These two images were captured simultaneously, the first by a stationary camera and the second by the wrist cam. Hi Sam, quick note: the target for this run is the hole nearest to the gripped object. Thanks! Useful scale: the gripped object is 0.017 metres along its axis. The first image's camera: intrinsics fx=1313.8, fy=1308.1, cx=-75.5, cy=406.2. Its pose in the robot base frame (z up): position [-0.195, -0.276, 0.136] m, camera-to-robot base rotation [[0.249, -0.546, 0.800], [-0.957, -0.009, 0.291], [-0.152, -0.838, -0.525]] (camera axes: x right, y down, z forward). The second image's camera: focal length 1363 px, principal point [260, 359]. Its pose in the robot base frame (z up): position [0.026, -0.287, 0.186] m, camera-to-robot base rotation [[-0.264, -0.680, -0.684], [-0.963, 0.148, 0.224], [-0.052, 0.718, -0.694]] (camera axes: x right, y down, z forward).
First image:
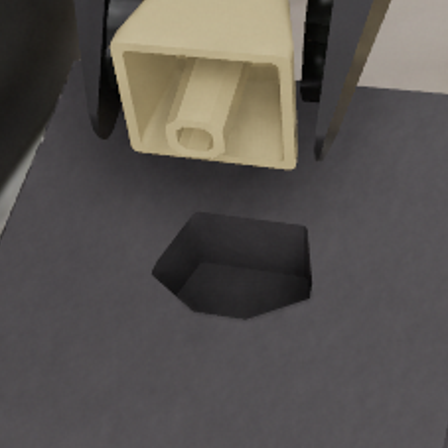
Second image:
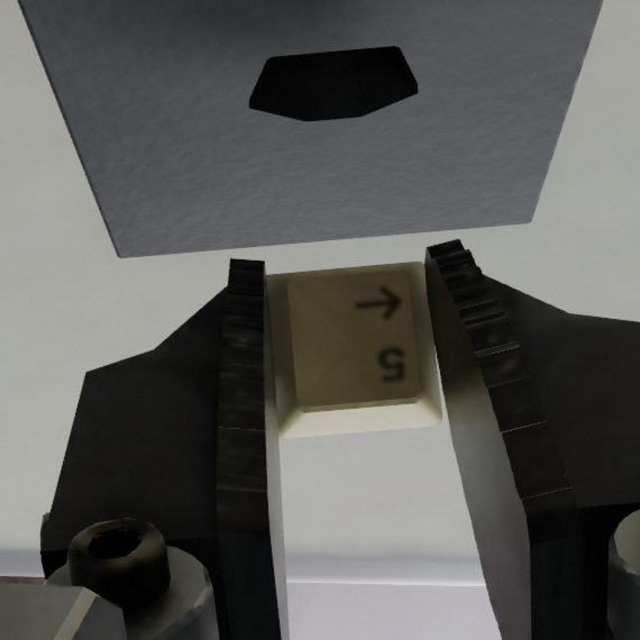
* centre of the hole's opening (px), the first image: [234, 266]
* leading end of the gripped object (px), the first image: [218, 142]
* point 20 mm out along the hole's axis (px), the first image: [225, 150]
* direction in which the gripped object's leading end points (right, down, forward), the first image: [0.26, 0.46, 0.85]
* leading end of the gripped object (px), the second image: [342, 263]
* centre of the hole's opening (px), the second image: [333, 87]
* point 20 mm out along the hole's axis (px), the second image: [350, 259]
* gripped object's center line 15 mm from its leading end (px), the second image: [356, 406]
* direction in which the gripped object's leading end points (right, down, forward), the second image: [-0.08, -0.96, 0.27]
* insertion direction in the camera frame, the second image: [-0.07, -0.94, 0.32]
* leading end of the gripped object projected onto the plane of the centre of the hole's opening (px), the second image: [325, 84]
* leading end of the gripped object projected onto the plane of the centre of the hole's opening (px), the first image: [229, 261]

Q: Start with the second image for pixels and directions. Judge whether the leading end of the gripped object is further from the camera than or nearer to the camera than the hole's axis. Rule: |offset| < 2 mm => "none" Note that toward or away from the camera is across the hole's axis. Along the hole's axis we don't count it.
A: none

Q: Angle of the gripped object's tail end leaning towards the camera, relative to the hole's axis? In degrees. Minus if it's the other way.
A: -3

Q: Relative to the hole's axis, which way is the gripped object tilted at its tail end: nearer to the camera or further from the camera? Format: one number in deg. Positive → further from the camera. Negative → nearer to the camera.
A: 3

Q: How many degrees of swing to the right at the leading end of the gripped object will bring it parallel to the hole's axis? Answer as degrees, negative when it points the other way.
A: 0
